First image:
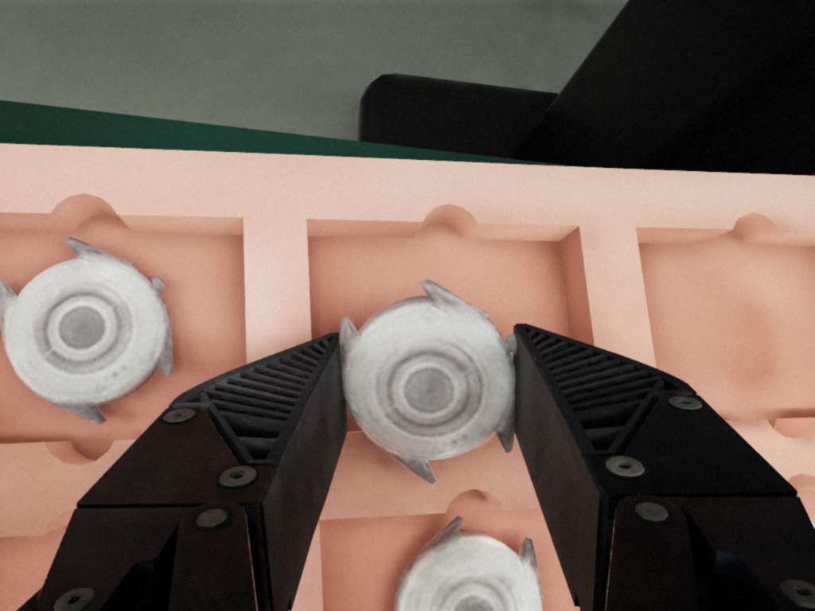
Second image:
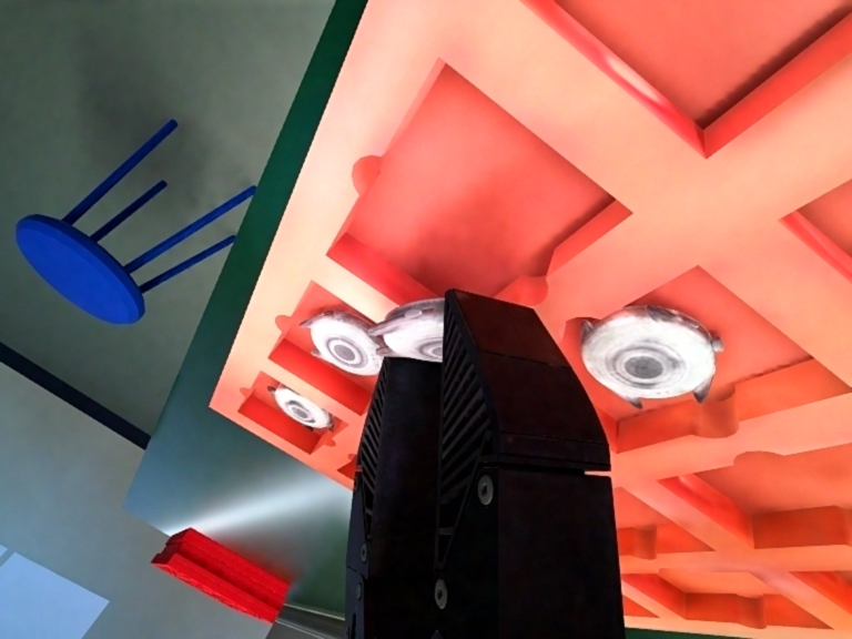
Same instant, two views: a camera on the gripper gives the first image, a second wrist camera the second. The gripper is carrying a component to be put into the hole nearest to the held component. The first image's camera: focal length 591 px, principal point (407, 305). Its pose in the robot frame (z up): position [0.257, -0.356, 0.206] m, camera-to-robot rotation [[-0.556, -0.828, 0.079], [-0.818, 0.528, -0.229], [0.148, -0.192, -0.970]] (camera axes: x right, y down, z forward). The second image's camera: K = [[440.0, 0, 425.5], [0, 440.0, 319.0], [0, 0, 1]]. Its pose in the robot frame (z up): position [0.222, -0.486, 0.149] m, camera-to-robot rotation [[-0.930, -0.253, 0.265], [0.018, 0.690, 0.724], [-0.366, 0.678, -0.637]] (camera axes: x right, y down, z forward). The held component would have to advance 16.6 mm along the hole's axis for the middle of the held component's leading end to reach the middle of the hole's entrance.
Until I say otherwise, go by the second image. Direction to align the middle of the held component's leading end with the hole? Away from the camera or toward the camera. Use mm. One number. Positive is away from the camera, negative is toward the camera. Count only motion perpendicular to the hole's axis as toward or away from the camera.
-15
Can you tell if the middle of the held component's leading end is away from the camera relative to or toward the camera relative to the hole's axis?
Away
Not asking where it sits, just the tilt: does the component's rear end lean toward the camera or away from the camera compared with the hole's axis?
Away
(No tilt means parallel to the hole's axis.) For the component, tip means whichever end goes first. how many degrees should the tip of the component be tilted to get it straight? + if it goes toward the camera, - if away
-17°
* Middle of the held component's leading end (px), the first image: (428, 372)
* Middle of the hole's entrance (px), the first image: (455, 322)
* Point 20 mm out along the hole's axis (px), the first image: (473, 310)
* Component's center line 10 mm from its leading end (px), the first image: (428, 389)
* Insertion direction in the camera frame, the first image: [-0.15, 0.19, 0.97]
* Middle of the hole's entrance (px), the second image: (449, 237)
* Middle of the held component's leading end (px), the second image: (451, 319)
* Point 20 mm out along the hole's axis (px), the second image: (426, 277)
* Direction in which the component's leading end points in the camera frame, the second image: [0.03, -0.94, 0.35]
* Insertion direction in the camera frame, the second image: [0.37, -0.68, 0.64]
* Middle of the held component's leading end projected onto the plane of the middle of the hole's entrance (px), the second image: (467, 286)
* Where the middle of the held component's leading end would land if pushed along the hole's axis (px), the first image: (417, 377)
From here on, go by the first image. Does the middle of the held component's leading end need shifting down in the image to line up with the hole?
No
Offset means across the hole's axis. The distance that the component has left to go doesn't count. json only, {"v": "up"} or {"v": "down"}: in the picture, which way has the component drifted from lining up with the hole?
{"v": "down"}
